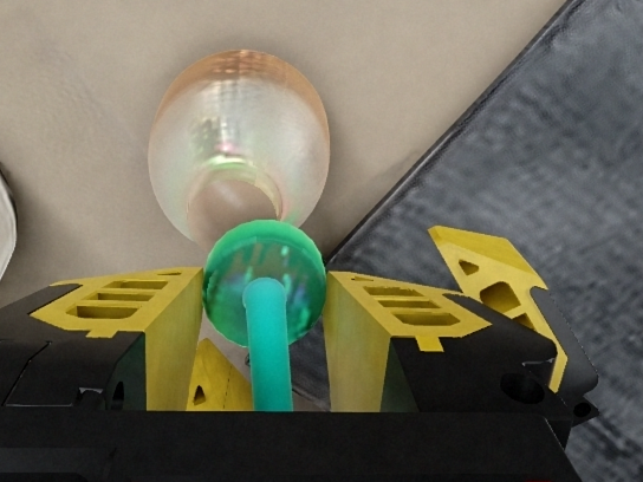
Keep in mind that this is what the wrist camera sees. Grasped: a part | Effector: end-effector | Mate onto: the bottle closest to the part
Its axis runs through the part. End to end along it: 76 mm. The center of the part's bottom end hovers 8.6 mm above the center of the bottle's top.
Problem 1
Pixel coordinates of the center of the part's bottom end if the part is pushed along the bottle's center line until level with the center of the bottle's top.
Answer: [264, 258]
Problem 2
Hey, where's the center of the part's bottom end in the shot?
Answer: [264, 274]
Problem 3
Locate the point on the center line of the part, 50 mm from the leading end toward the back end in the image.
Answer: [264, 393]
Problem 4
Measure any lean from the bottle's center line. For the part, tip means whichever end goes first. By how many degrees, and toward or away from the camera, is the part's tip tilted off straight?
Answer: 5 degrees, away from the camera.
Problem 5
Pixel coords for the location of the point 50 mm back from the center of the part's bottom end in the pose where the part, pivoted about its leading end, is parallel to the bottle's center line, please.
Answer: [267, 414]
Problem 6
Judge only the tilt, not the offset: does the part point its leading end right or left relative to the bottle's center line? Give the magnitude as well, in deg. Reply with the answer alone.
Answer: Right, 1 degree
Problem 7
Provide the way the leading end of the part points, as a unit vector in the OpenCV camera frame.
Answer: [-0.09, -0.23, 0.97]
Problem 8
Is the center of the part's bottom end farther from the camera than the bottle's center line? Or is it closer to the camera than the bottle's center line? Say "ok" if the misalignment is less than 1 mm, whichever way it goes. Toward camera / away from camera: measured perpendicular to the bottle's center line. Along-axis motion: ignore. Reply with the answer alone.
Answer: Farther
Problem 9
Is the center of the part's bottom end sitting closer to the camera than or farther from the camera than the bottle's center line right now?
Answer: Farther
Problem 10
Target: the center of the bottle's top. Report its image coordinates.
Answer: [232, 220]
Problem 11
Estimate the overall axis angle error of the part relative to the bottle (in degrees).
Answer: 5 degrees
